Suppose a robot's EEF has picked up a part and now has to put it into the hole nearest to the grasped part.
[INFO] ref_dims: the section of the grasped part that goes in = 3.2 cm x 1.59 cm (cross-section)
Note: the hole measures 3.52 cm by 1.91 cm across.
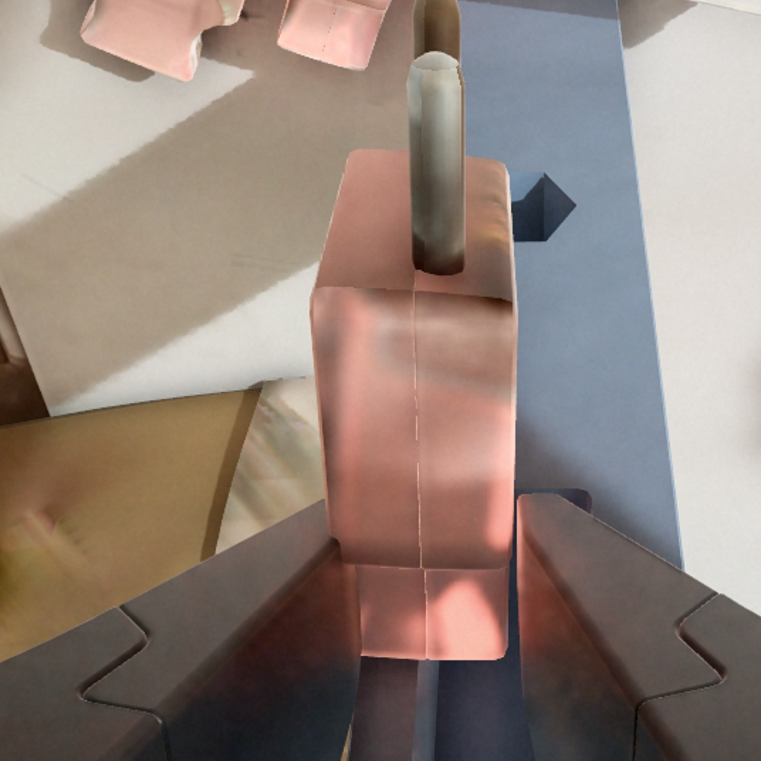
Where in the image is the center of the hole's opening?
(510, 621)
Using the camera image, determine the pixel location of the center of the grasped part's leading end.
(433, 593)
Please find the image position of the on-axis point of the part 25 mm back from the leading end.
(430, 394)
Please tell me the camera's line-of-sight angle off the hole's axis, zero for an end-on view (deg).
31.0
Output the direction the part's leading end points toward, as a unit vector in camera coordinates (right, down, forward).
[-0.03, 0.86, 0.51]
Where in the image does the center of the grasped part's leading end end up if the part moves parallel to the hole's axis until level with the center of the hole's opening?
(435, 610)
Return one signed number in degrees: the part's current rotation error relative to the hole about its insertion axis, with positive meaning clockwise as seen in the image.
-1.7
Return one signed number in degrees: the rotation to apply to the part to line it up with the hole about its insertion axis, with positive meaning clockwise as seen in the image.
1.7
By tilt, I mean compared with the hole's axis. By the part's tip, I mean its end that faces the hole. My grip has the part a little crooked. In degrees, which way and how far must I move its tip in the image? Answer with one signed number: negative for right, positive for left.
-4.0°
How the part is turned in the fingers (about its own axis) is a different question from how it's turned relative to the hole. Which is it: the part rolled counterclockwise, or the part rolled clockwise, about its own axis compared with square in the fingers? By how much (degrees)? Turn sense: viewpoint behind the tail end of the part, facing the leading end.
0.0 deg
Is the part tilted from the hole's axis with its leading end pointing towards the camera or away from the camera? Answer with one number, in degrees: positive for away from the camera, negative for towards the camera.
-14.6
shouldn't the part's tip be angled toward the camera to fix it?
no
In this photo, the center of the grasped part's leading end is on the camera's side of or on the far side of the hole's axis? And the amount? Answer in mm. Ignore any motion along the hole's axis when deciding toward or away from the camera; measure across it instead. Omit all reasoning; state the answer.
2.2 mm to the far side
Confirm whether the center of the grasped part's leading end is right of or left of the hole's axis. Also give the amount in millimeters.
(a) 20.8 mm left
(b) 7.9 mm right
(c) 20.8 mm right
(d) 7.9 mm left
d
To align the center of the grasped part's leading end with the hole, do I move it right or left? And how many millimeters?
7.9 mm right
